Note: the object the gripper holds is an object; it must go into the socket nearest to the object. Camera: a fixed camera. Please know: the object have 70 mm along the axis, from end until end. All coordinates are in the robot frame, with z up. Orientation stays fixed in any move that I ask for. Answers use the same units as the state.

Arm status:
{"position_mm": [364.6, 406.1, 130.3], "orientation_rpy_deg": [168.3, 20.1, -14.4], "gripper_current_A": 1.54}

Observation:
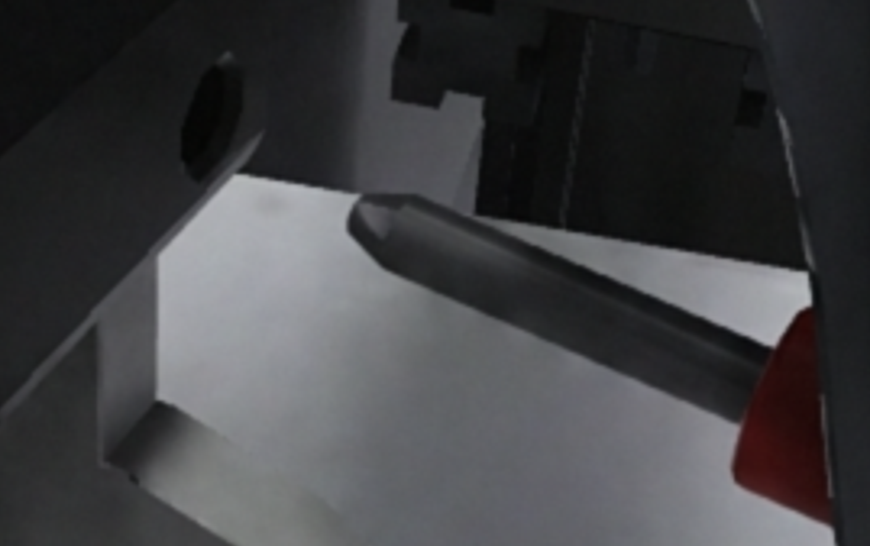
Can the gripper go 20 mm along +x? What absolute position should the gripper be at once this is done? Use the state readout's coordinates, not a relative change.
[384.6, 406.1, 130.3]
